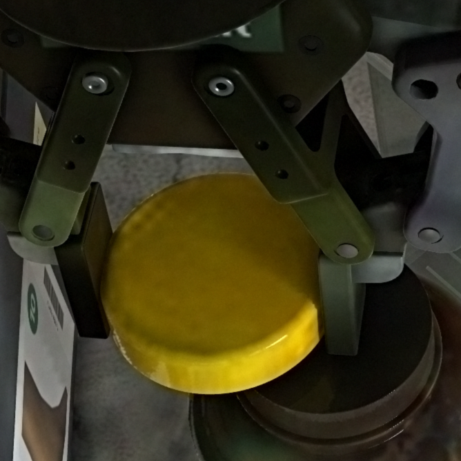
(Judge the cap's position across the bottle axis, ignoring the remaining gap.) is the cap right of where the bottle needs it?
no

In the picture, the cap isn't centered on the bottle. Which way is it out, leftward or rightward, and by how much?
Leftward, 24 mm

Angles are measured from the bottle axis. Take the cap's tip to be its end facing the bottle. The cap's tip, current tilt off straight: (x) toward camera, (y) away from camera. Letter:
x

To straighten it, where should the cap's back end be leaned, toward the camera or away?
It should be leaned toward the camera.

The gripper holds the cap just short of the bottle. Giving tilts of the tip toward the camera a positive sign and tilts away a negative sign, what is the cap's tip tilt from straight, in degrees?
+2°

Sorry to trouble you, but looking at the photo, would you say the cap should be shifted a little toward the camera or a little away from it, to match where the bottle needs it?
toward

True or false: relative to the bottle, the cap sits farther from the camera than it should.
True
